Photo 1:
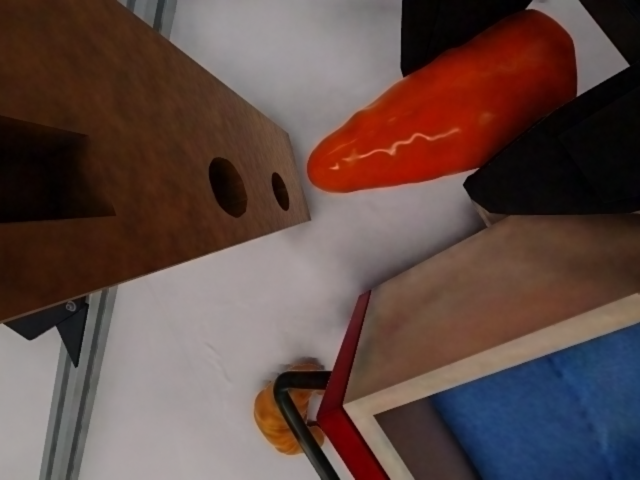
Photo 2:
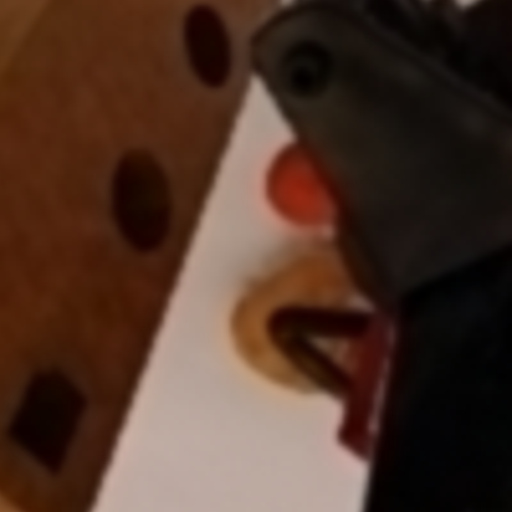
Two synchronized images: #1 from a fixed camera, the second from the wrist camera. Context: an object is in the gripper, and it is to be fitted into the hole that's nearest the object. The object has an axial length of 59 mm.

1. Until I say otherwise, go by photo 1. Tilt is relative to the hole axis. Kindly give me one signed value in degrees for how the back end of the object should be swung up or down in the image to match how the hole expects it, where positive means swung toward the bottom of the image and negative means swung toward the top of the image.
+5°
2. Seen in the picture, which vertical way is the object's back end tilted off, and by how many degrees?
Up, 5°
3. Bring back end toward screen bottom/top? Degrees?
Toward screen bottom, 5°
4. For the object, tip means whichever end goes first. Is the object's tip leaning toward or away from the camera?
It's leaning toward the camera.
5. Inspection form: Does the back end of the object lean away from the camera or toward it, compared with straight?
The back end leans 7° away from the camera.
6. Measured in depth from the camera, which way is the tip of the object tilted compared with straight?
Toward the camera
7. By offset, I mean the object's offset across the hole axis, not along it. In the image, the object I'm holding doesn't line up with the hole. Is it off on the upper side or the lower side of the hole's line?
lower
